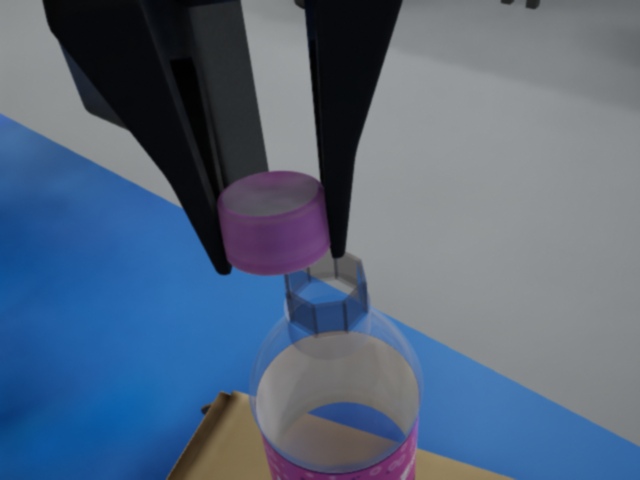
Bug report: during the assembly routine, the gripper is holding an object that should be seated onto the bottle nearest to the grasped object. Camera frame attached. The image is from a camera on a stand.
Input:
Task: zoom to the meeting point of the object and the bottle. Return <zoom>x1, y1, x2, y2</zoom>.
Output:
<zoom>170, 140, 430, 400</zoom>
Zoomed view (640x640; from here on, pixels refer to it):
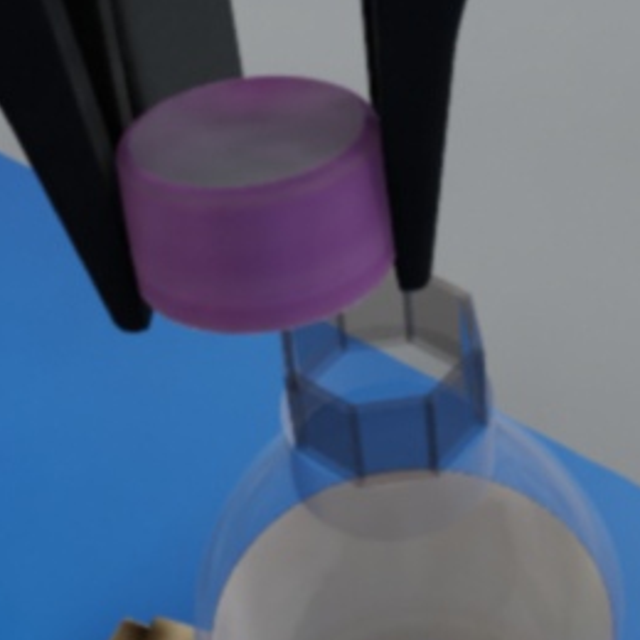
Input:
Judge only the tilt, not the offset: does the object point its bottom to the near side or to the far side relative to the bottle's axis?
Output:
near side
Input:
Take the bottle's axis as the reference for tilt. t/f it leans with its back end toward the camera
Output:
false
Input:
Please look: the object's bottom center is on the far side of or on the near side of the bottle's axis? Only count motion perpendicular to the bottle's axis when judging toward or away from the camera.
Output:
far side
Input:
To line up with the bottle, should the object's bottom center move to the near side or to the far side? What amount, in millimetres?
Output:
near side, 6.0 mm
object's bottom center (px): (266, 259)
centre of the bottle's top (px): (379, 334)
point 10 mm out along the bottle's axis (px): (373, 272)
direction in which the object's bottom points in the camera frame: [0.09, 0.85, 0.52]
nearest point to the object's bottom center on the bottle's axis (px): (374, 281)
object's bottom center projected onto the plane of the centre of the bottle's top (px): (275, 312)
